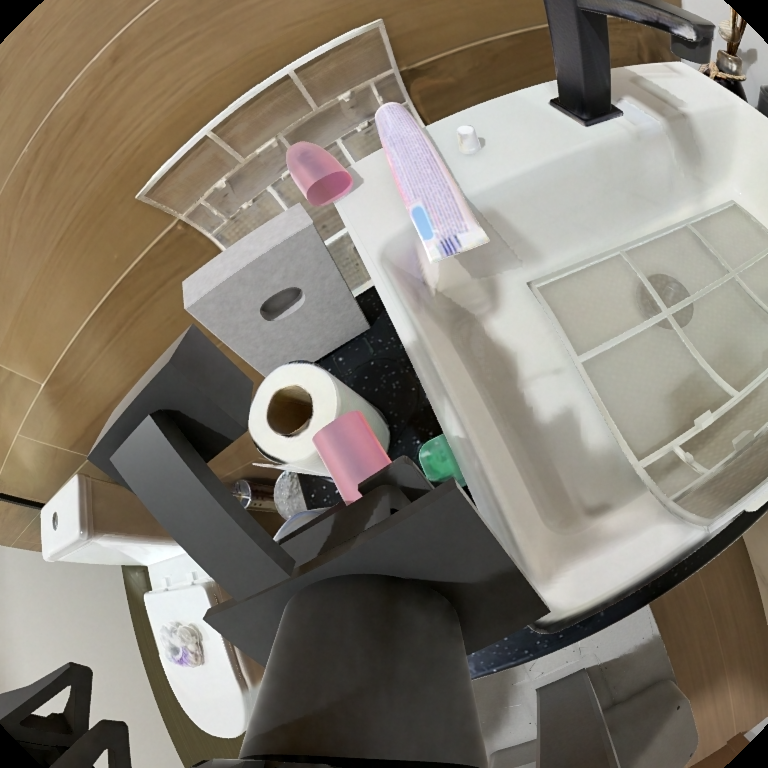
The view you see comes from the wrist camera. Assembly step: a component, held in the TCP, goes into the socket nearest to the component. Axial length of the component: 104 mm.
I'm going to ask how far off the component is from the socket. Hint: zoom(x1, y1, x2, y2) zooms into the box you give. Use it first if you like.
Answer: zoom(160, 250, 440, 530)
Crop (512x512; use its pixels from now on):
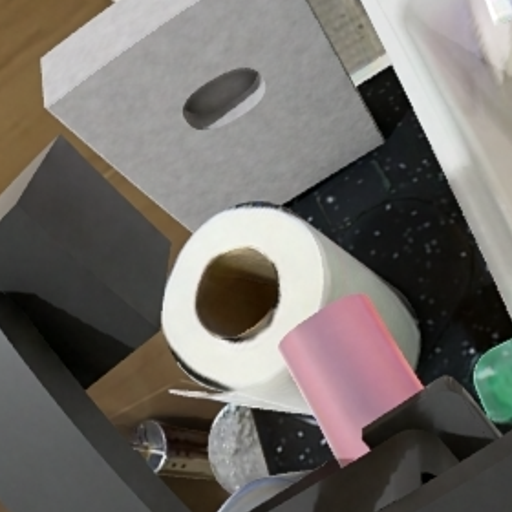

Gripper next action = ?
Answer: Swing the component's tail end 4° left, pivoting on its leading end. Shift the component 5 mm away from the camera. Then push it straight in.

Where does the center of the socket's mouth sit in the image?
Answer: (224, 99)

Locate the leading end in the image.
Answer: (324, 325)

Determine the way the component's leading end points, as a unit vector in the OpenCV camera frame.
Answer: [-0.50, -0.73, 0.47]

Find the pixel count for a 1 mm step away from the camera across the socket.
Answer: 1.6

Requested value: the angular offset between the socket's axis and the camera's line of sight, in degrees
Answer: 42°

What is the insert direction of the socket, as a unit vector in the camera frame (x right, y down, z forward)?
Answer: [-0.44, -0.75, 0.49]

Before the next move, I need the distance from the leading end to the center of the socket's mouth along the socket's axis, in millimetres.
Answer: 124 mm

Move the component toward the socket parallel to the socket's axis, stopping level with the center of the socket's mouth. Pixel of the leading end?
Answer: (221, 92)

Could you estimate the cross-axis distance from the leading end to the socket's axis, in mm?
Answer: 5 mm
